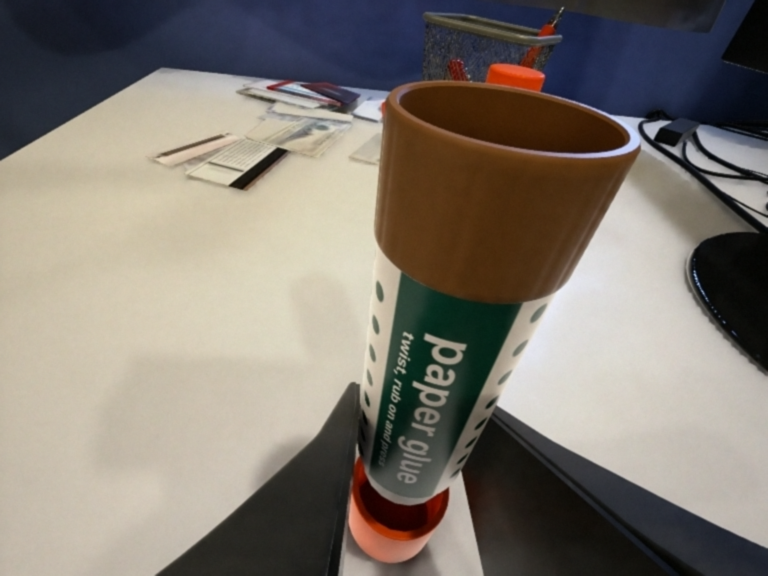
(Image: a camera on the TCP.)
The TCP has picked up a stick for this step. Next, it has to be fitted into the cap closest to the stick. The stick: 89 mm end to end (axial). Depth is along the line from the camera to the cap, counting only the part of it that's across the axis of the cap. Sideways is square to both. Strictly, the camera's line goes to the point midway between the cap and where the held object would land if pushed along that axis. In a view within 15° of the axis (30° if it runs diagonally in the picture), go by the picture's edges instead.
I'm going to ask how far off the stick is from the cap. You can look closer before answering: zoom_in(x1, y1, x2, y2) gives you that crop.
zoom_in(260, 160, 640, 540)
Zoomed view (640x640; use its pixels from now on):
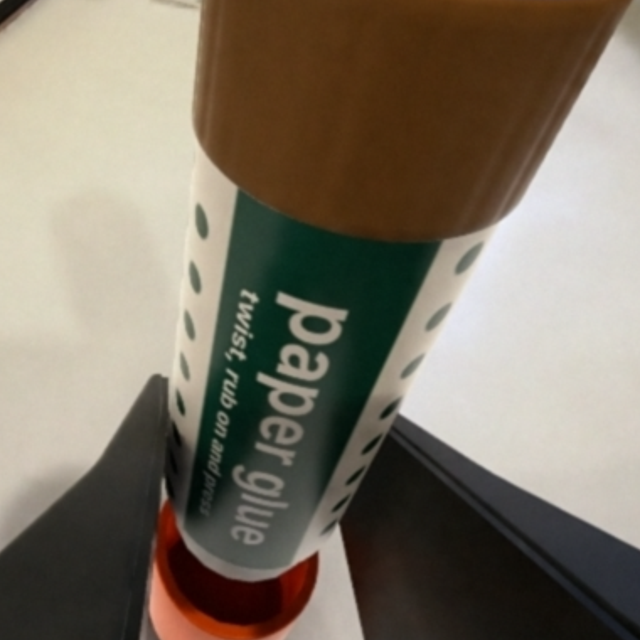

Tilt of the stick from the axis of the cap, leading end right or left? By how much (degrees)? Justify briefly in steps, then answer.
Leading end at (245, 502)
50 mm back along its center line: (306, 297)
If it were straight, that would be at (314, 301)
The difference has a component of 9.3 px left
At about 9.31 px/mm, that's 9.3 / 9.31 = 1.0 mm
Its tail end leans asin(1.0 / 50) = 1° that way, so its leading end points right
Answer: right, 1°

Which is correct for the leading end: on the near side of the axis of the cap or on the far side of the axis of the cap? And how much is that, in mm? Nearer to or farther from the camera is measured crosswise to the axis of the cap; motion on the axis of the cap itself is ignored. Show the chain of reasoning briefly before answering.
Leading end at (245, 502), cap at (237, 542)
Gap along the axis ≈ 10.8 mm
Pushed straight in, it lands at (235, 529)
Its miss has a component of 11.0 px to the far side
Scale that way ≈ 5.88 px/mm
Offset = 11.0 / 5.88 = 1.9 mm
Answer: far side, 1.9 mm
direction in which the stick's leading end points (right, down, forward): [-0.10, 0.75, 0.65]
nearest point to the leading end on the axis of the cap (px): (247, 515)
